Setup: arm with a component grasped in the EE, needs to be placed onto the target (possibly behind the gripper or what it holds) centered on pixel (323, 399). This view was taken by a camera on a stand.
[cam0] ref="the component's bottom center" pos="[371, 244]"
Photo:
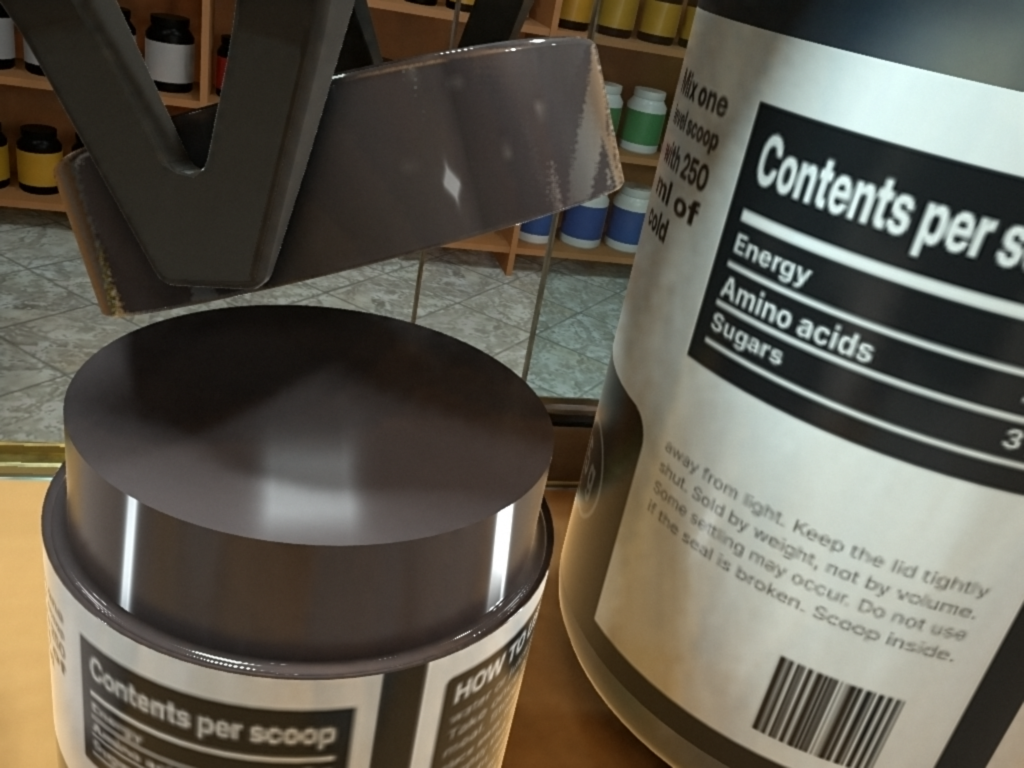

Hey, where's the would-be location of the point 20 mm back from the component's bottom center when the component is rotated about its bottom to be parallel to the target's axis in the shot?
[383, 132]
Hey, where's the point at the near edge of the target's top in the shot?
[304, 545]
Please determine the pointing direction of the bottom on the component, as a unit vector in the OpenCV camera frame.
[0.23, 0.94, 0.24]
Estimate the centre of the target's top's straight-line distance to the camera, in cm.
16.7 cm
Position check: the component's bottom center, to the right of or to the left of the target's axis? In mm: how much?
Right, 5.4 mm
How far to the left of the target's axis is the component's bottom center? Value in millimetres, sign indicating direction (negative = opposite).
-5.4
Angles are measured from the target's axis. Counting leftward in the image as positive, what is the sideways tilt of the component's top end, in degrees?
21°
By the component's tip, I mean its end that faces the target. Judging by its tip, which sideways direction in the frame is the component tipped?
Right
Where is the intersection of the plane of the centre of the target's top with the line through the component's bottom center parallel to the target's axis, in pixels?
[357, 369]
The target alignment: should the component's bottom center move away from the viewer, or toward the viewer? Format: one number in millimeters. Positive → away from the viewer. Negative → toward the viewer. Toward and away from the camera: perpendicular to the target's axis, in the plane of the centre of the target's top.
-13.2
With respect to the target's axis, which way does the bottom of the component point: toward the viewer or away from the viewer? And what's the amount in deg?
Toward, 16°
